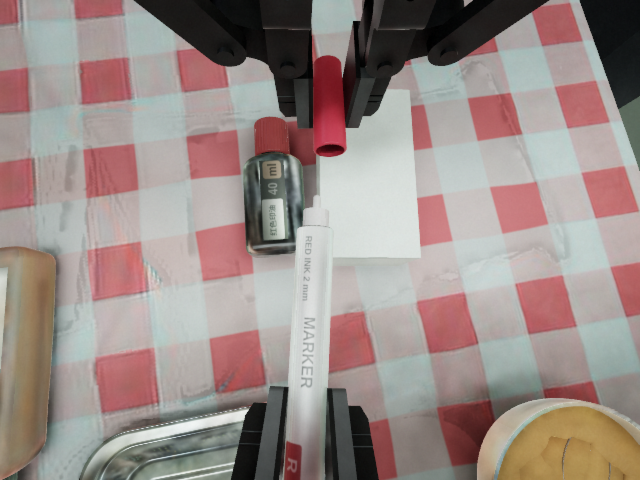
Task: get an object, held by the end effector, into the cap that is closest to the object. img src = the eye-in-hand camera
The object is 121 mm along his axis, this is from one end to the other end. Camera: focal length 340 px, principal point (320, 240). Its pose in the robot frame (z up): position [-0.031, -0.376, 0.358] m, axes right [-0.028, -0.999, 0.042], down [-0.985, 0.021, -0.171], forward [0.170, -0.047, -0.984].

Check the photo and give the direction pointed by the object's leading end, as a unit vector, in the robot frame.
[1.00, -0.07, -0.02]
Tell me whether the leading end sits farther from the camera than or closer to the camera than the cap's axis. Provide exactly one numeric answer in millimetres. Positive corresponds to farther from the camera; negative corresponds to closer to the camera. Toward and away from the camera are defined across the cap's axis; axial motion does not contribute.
0
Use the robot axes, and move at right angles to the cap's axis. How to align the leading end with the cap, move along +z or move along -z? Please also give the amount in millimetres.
0 mm
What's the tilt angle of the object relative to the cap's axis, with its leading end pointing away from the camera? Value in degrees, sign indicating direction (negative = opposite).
1
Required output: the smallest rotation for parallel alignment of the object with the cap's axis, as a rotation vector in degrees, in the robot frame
[0, -1, 4]
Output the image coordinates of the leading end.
(317, 194)
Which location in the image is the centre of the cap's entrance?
(330, 150)
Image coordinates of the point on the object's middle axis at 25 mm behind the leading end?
(314, 255)
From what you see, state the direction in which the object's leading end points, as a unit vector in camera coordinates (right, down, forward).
[0.05, -0.98, 0.19]
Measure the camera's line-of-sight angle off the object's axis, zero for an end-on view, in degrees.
72
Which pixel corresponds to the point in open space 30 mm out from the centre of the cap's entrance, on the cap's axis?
(332, 220)
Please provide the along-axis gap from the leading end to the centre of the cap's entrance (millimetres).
19
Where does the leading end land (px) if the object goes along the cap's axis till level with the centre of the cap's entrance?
(315, 150)
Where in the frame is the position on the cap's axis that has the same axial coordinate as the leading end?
(331, 194)
